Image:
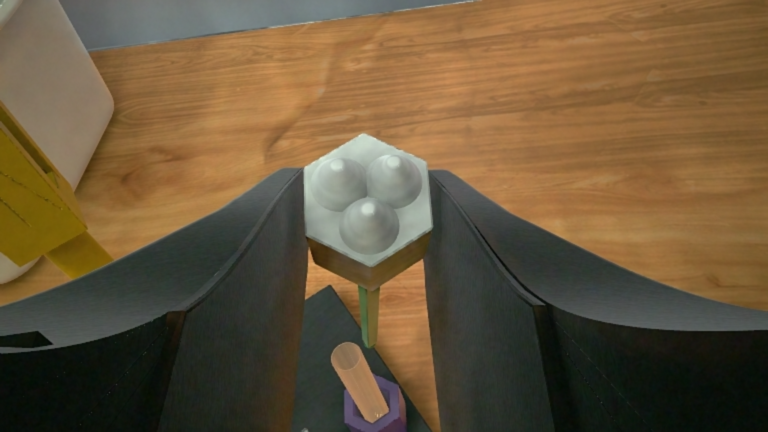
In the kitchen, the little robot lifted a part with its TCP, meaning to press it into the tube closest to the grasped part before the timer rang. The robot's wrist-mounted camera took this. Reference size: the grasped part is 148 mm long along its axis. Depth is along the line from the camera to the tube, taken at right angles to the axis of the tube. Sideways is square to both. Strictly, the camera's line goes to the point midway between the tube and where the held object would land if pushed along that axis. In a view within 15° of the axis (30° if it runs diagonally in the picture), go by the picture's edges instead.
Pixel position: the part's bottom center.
[369, 342]

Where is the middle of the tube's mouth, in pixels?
[346, 356]

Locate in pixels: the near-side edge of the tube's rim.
[351, 368]

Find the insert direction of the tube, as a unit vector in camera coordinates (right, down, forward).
[0.17, 0.58, 0.80]

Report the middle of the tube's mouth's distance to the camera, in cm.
25.3 cm

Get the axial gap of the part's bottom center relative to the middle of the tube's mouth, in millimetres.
20.2

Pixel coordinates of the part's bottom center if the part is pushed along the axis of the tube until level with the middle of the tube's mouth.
[379, 364]

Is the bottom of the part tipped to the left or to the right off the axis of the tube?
Left

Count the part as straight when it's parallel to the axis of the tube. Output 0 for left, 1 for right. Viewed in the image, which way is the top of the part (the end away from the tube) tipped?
1

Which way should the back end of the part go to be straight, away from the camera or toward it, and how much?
Away from the camera, 19 degrees.

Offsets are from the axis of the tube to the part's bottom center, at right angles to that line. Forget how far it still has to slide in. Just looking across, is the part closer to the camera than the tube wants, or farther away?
closer

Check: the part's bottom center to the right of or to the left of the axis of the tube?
Right

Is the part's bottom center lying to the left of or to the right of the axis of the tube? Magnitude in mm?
10.2 mm right

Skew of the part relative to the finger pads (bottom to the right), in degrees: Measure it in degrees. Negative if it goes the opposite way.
0
